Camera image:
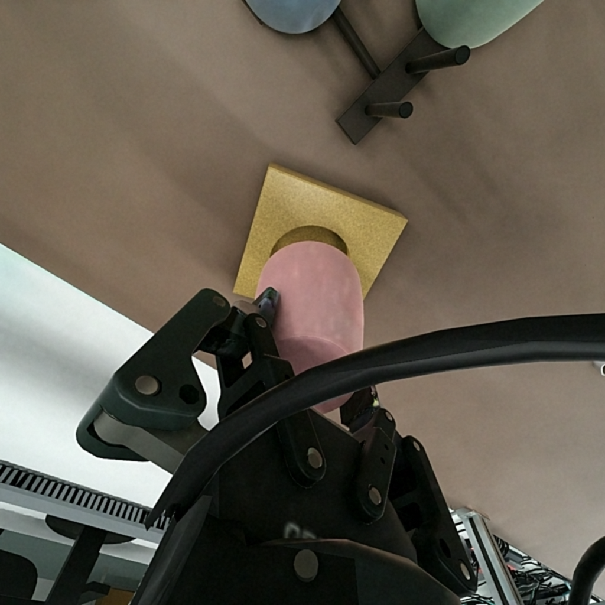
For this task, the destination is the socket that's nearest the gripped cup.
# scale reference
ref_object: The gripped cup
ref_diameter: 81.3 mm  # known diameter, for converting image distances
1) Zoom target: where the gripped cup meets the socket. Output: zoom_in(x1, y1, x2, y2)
zoom_in(180, 190, 460, 470)
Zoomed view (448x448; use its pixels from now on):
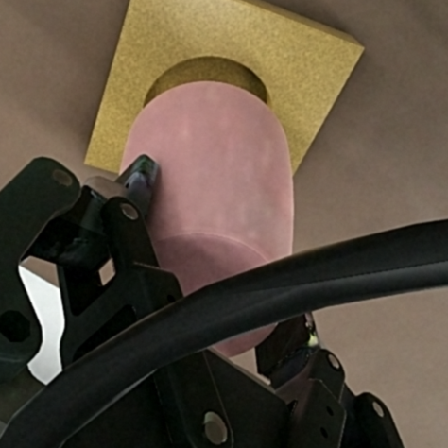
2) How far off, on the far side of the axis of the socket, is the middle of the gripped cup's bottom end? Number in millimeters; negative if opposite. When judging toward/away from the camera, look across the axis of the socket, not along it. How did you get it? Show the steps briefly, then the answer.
Leading end at x=206, y=159, socket at x=207, y=120
Gap along the axis ≈ 67.6 mm
Pushed straight in, it lands at x=200, y=104
Its miss has a component of 16.4 px to the near side
Scale that way ≈ 1.46 px/mm
Offset = 16.4 / 1.46 = 11.2 mm
Answer: -11.2
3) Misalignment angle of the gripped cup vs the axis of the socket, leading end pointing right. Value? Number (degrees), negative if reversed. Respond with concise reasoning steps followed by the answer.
Leading end at x=206, y=159
50 mm back along its center line: x=204, y=212
If it were straight, that would be at x=213, y=221
The difference has a component of 8.1 px left
At about 2.43 px/mm, that's 8.1 / 2.43 = 3.3 mm
Its tail end leans asin(3.3 / 50) = 4° that way, so its leading end points right
Answer: 4
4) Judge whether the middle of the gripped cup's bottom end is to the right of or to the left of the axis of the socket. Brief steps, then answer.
Leading end at x=206, y=159, socket at x=207, y=120
Gap along the axis ≈ 67.6 mm
Pushed straight in, it lands at x=200, y=104
Its miss has a component of 5.0 px left
Scale that way ≈ 1.59 px/mm
Offset = 5.0 / 1.59 = 3.1 mm
Answer: left
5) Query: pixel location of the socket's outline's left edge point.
x=142, y=128
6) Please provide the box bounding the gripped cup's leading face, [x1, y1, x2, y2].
[125, 80, 287, 227]
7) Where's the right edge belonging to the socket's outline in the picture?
x=273, y=112
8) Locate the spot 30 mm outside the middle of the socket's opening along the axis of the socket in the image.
x=210, y=143
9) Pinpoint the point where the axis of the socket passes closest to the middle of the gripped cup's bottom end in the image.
x=215, y=177
